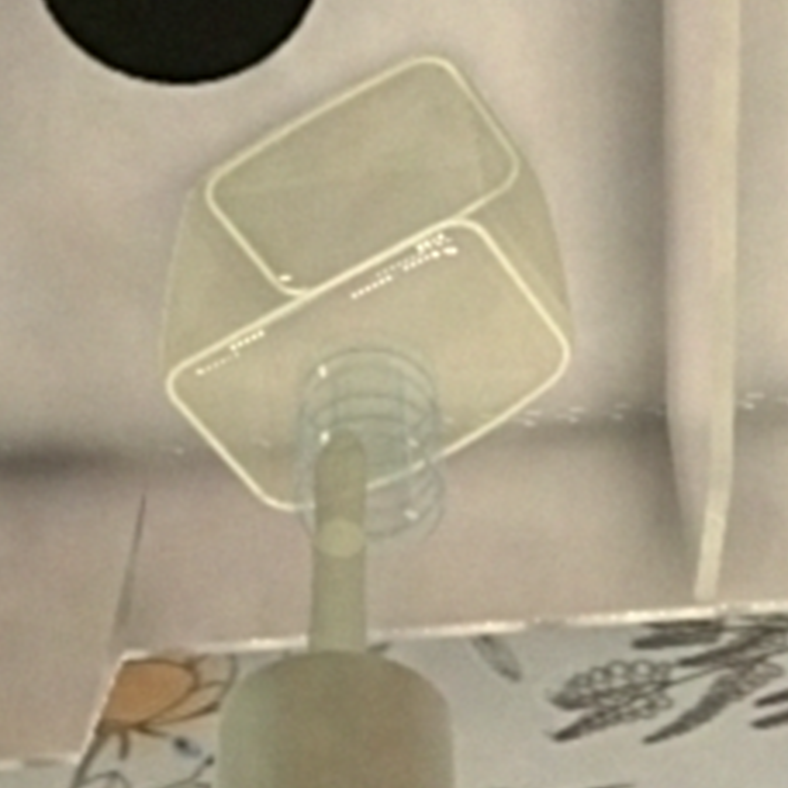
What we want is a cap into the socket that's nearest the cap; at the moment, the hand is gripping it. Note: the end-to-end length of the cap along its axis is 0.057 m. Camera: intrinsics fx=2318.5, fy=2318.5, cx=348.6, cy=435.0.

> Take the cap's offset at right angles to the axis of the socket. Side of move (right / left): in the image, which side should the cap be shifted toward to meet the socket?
Right

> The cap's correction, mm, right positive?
2 mm

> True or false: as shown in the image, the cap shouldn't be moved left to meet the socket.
True

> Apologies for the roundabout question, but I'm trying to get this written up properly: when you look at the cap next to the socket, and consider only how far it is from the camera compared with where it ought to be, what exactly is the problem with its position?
It's too close to the camera

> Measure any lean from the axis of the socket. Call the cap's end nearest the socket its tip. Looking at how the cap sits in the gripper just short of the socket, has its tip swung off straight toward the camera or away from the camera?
Its tip has swung 4° toward the camera.

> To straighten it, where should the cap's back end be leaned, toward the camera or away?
It should be leaned toward the camera.

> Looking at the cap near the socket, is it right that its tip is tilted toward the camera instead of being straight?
Yes
